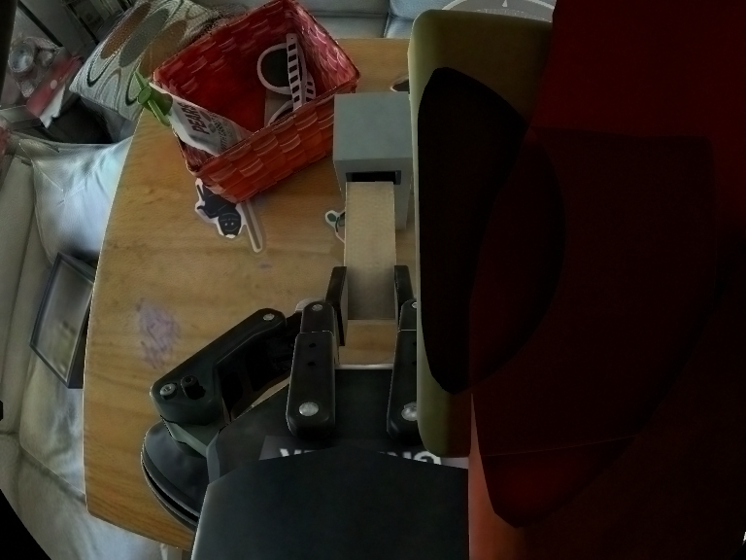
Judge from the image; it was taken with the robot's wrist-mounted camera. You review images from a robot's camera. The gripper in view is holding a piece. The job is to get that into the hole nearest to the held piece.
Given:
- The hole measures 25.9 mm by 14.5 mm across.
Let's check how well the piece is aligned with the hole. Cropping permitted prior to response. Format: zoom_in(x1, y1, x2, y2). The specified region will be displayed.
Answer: zoom_in(240, 130, 530, 420)
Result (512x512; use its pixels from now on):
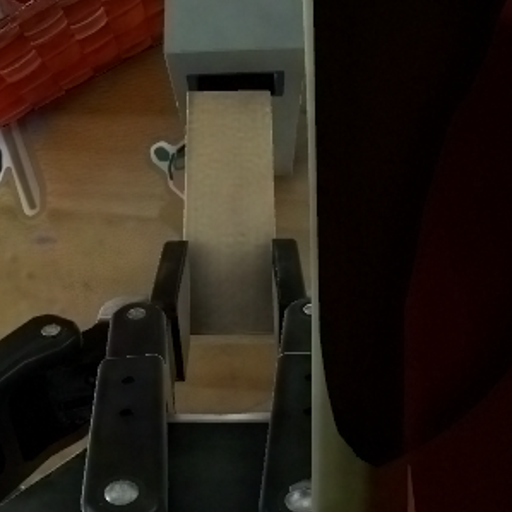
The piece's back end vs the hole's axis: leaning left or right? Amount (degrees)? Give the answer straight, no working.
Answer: left, 1.1 degrees
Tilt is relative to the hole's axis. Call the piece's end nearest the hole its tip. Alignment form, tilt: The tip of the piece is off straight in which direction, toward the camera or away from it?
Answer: The tip is off straight by 4.2° away from the camera.
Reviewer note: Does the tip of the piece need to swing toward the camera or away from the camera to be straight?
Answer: The tip needs to swing 4.2° toward the camera.
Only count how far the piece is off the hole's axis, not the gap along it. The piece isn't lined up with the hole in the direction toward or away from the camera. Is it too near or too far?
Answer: Too near
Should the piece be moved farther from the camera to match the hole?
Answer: Yes
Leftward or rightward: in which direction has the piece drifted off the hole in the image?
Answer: Leftward
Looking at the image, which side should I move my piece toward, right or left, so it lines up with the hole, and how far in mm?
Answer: Right, 2 mm
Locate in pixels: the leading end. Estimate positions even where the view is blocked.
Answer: [229, 101]
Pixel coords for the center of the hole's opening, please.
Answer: [236, 85]
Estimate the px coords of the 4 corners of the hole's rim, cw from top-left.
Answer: [194, 76], [276, 73], [275, 94], [198, 97]
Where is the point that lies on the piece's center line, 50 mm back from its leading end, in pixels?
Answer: [229, 254]
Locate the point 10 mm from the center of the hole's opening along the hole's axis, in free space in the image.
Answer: [236, 113]
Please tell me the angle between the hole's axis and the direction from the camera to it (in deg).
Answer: 61.2 degrees
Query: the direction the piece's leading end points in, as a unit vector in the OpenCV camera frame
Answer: [-0.01, -0.95, 0.30]
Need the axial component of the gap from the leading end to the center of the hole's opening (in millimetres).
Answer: 9 mm
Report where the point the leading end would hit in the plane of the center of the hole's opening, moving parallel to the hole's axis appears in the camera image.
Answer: [228, 76]
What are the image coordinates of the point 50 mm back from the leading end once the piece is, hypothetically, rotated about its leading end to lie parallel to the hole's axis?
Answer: [233, 258]
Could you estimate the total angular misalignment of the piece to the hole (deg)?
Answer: 4.4 degrees
